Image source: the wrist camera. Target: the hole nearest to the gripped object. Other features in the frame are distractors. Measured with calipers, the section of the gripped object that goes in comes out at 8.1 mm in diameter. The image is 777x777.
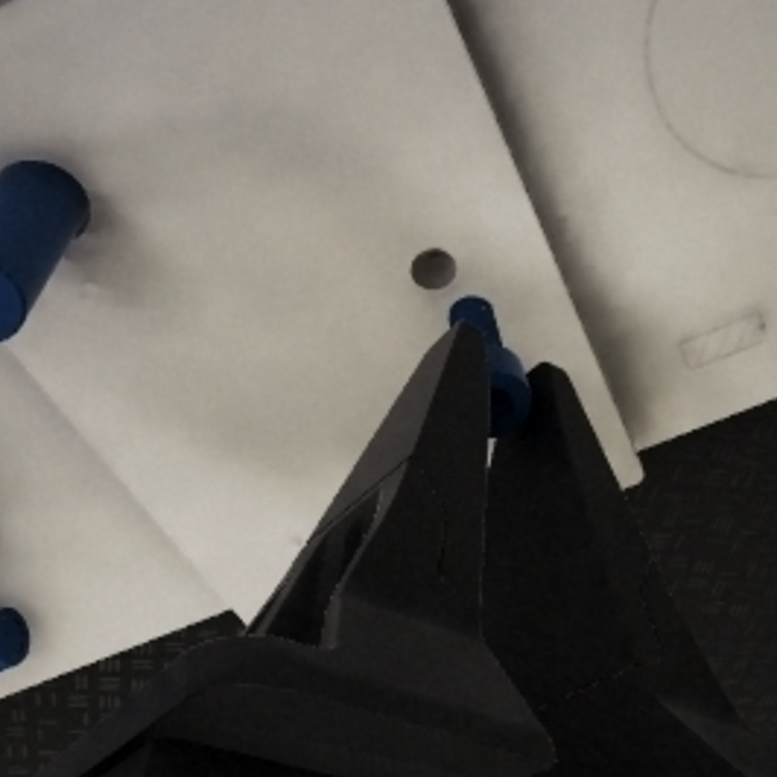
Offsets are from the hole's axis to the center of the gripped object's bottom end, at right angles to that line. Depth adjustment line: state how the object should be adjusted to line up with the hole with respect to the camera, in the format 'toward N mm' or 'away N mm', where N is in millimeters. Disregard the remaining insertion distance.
away 2 mm
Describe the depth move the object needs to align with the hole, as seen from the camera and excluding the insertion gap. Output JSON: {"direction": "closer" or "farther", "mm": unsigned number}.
{"direction": "farther", "mm": 2}
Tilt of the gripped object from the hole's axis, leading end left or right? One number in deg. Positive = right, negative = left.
0
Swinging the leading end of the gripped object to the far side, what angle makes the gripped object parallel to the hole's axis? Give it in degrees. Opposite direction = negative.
-1
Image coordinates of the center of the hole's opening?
(433, 270)
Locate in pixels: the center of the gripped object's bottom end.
(470, 314)
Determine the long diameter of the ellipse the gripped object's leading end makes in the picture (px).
46 px
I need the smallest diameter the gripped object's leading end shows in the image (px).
39 px
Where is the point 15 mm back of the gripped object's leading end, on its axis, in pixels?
(480, 359)
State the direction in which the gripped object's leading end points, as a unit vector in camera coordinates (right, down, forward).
[-0.12, -0.49, 0.86]
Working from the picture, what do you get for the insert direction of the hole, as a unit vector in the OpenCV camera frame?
[-0.12, -0.51, 0.85]
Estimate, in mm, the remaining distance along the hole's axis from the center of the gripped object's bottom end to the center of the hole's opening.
21 mm
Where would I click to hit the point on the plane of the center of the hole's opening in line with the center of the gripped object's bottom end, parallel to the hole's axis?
(458, 257)
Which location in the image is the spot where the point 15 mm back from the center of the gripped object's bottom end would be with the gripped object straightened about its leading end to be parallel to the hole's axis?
(480, 361)
